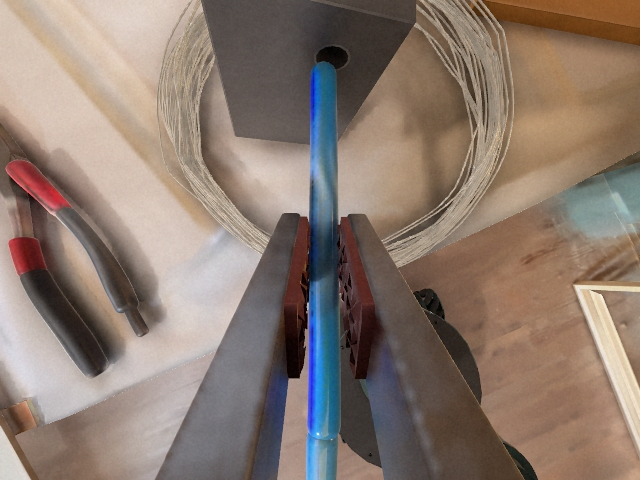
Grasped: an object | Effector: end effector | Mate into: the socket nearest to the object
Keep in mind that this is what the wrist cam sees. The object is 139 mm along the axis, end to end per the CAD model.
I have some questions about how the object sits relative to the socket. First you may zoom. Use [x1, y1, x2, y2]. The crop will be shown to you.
[240, 20, 390, 170]
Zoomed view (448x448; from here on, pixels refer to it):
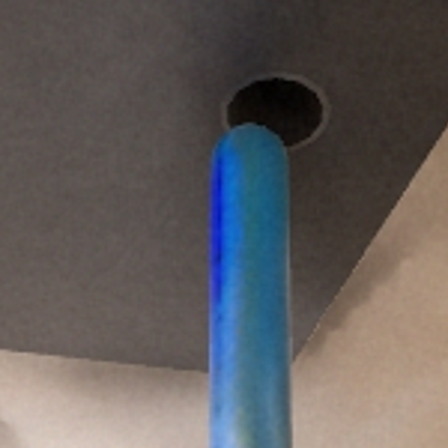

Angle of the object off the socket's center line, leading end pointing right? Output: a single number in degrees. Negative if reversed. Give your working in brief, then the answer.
Leading end at (249, 145)
30 mm back along its center line: (248, 373)
If it were straight, that would be at (246, 392)
The difference has a component of 3.0 px right
At about 8.83 px/mm, that's 3.0 / 8.83 = 0.3 mm
Its tail end leans asin(0.3 / 30) = 1° that way, so its leading end points left
=> -1

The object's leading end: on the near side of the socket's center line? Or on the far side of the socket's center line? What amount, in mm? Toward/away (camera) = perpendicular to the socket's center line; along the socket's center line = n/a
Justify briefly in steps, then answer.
Leading end at (249, 145), socket at (274, 115)
Gap along the axis ≈ 3.4 mm
Pushed straight in, it lands at (250, 117)
Its miss has a component of 2.2 px to the far side
Scale that way ≈ 6.53 px/mm
Offset = 2.2 / 6.53 = 0.3 mm
=> Far side, 0.3 mm

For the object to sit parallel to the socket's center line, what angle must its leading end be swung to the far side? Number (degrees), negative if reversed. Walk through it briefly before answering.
Leading end at (249, 145)
30 mm back along its center line: (248, 373)
If it were straight, that would be at (246, 392)
The difference has a component of 16.4 px to the near side
At about 3.73 px/mm, that's 16.4 / 3.73 = 4.4 mm
Its tail end leans asin(4.4 / 30) = 8° that way, so its leading end points to the far side
=> -8

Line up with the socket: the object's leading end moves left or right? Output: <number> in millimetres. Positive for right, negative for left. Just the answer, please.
2.9

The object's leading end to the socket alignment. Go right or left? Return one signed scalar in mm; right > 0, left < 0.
2.9
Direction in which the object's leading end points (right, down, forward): [0.01, -0.98, 0.21]
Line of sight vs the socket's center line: 51°
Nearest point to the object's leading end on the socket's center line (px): (274, 143)
